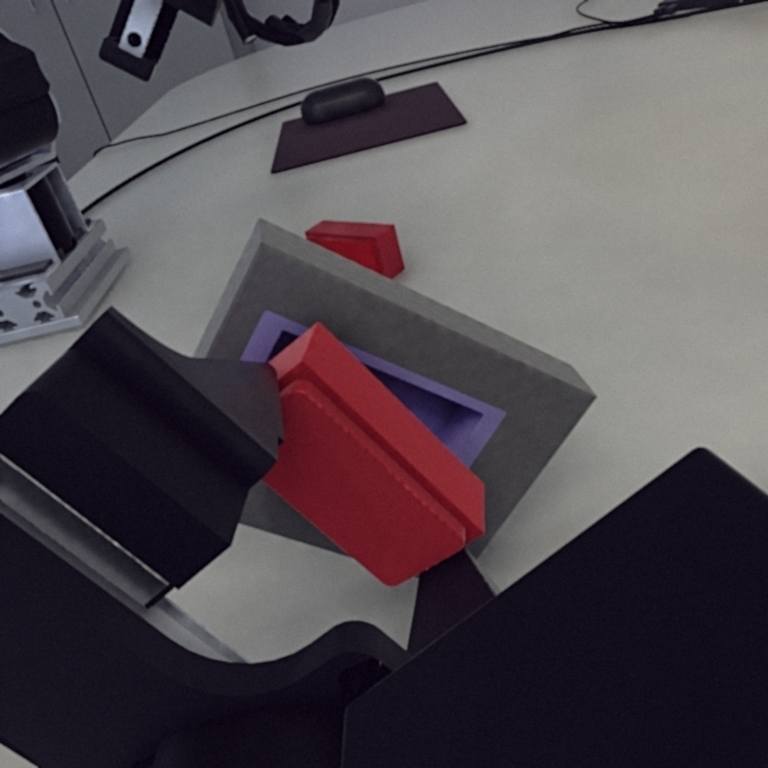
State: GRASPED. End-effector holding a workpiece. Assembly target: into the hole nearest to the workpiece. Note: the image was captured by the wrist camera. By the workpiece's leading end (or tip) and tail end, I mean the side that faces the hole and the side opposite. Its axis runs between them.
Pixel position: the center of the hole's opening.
(361, 420)
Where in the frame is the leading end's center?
(361, 438)
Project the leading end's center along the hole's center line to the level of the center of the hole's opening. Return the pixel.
(354, 410)
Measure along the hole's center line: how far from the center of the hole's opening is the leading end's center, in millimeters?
14.0 mm
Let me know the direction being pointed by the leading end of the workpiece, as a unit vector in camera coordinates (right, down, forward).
[0.11, -0.52, 0.85]
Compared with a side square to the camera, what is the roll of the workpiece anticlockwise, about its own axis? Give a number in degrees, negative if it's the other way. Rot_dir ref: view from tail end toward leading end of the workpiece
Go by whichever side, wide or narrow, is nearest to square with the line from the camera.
-36
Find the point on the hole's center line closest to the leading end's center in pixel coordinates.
(368, 448)
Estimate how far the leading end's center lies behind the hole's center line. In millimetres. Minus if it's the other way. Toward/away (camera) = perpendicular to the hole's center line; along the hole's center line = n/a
-3.6
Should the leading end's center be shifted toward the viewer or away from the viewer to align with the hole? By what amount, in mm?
3.6 mm away
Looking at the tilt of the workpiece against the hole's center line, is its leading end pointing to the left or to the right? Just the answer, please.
Right
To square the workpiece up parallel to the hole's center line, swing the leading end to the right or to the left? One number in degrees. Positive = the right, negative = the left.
-16
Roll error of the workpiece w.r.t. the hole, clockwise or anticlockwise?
Clockwise
